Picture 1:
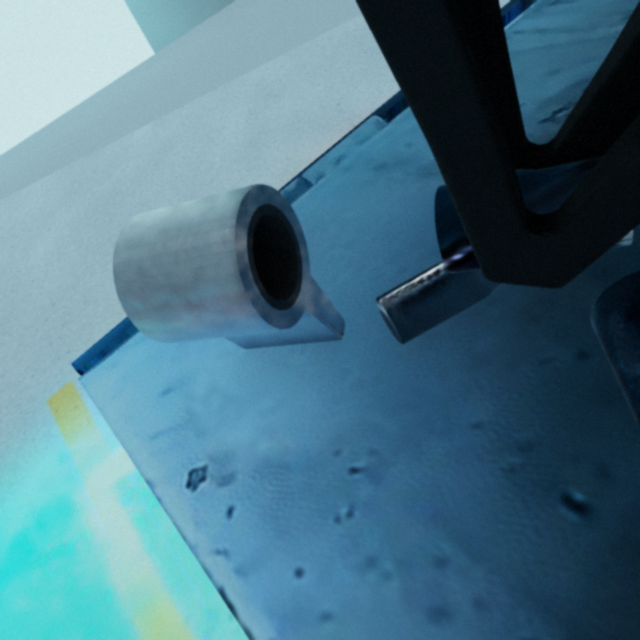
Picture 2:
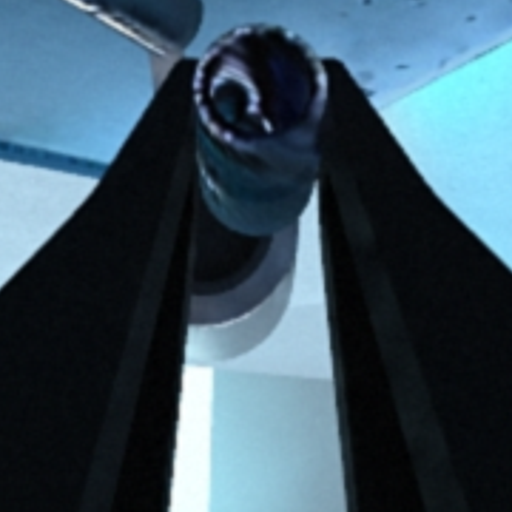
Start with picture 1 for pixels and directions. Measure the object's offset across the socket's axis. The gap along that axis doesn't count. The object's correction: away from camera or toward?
Away from the camera.
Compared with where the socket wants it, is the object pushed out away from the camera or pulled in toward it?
Pulled in
